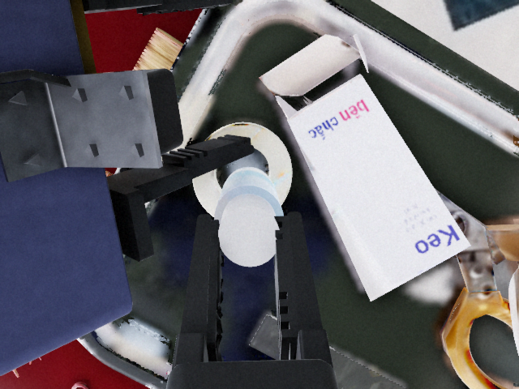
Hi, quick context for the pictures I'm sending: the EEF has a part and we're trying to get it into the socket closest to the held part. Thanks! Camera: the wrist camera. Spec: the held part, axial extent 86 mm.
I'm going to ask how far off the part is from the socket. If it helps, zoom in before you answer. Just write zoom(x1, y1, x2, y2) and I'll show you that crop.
zoom(180, 100, 330, 250)
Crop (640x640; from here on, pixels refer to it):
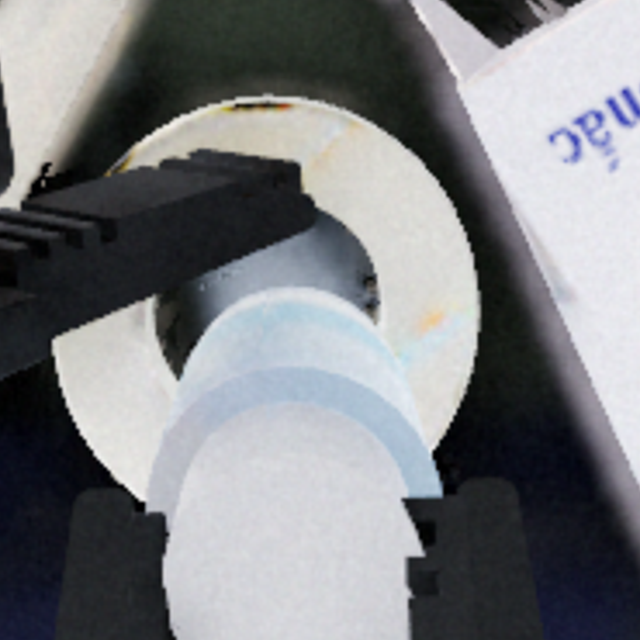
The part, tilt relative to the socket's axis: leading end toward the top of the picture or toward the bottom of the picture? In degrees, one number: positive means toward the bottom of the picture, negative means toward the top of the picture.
0
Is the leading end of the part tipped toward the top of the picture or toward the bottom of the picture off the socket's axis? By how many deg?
0 degrees
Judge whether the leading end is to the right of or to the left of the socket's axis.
right
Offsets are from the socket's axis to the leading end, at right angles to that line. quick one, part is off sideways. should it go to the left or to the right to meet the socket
to the left
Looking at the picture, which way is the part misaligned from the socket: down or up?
Down
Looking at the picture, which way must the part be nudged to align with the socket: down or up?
Up
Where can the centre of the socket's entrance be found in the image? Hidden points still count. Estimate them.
(265, 320)
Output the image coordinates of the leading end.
(294, 392)
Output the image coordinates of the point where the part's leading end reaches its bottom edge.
(295, 499)
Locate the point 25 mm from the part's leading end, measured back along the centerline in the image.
(294, 432)
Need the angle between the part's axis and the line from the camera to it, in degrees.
8
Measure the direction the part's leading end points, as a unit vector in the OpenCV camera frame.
[-0.02, -0.14, 0.99]
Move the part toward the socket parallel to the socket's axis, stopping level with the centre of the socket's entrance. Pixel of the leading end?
(292, 358)
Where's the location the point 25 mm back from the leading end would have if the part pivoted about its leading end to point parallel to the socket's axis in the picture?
(297, 431)
